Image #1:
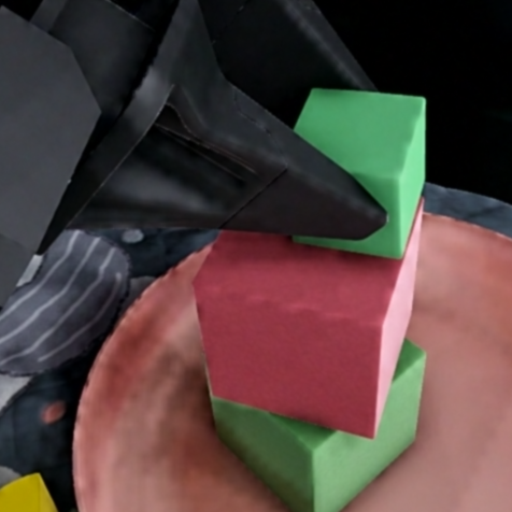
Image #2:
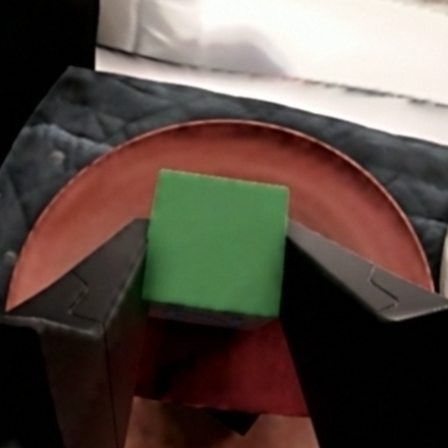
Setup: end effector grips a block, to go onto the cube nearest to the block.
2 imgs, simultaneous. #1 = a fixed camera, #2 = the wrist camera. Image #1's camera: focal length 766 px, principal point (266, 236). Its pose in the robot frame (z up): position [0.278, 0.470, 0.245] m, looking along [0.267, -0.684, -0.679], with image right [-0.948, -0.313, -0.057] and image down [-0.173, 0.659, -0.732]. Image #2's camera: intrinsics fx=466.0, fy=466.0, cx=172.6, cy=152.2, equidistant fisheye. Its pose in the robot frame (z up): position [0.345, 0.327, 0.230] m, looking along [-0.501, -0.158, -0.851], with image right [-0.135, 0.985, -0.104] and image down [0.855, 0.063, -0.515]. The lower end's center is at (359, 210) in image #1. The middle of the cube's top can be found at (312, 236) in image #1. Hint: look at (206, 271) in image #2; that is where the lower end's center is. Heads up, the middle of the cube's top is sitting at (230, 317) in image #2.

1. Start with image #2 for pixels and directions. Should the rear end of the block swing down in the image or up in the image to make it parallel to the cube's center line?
up
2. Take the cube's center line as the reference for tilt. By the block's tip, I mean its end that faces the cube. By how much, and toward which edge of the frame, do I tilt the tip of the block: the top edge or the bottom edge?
4° toward the bottom edge
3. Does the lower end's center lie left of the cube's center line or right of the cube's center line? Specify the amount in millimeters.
left, 5.9 mm
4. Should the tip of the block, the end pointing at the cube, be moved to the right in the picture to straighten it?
Yes
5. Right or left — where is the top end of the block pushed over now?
It is pushed over to the right.
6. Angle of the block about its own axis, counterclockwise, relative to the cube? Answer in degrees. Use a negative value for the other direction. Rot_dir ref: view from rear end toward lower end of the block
0
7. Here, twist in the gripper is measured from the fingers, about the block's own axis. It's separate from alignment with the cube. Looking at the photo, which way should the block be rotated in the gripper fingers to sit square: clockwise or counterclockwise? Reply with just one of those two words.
counterclockwise
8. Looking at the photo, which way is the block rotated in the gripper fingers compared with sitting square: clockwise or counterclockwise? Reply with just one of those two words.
clockwise
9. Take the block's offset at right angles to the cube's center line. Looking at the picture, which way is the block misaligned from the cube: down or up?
Up
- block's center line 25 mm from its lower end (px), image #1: (354, 140)
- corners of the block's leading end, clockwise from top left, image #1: (322, 166), (425, 180), (401, 261), (292, 242)
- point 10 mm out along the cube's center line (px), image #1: (312, 208)
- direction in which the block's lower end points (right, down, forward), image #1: [0.15, 0.65, 0.74]
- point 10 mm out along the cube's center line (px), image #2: (231, 309)
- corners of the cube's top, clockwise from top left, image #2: (154, 221), (327, 238), (314, 418), (121, 394)
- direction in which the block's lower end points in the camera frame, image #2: [-0.01, 0.46, 0.89]
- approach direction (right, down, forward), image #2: [0.10, 0.52, 0.85]
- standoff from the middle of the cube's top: 5.1 mm
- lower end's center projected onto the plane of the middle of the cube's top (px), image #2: (207, 276)
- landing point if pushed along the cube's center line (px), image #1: (359, 225)
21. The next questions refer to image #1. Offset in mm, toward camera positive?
-4.6 mm
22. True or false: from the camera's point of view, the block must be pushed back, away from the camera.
False
